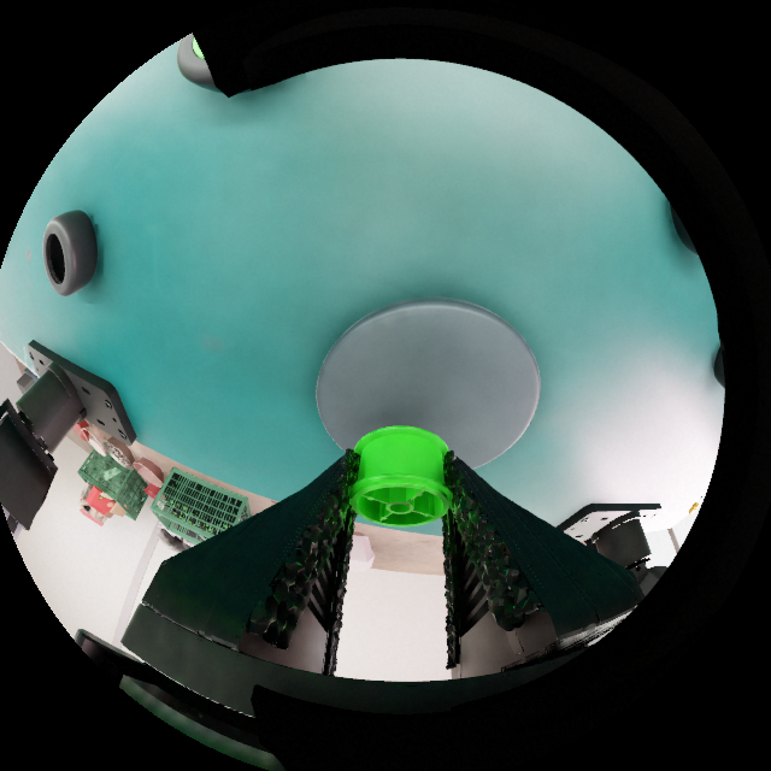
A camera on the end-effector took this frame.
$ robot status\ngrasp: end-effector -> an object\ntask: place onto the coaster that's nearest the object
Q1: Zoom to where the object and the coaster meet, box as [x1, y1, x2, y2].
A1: [170, 210, 570, 610]
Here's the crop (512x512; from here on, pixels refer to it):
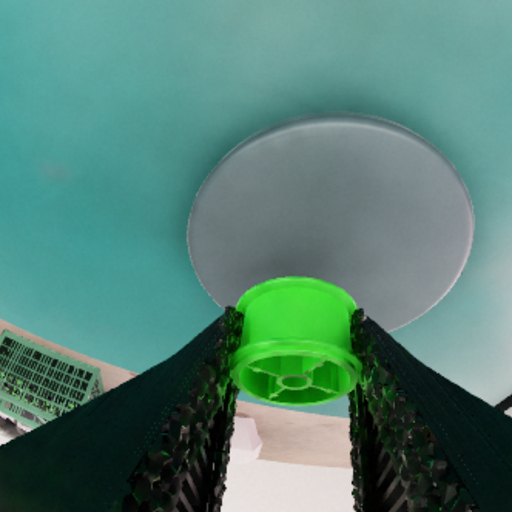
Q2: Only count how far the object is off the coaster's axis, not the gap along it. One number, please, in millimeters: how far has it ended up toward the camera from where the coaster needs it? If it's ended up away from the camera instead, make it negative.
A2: +5.0 mm
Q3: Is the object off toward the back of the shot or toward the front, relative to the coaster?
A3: Toward the front
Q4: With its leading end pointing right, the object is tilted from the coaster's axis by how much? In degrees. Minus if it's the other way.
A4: 0
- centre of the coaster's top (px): (334, 266)
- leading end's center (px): (297, 314)
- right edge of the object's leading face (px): (357, 312)
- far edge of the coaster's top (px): (333, 333)
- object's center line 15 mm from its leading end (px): (295, 359)
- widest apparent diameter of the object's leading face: 120 px
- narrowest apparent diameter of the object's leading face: 73 px
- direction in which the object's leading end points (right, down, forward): [0.07, -0.62, 0.78]
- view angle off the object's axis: 53°
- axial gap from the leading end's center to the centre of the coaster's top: 24.4 mm
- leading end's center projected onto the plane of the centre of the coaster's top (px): (298, 256)
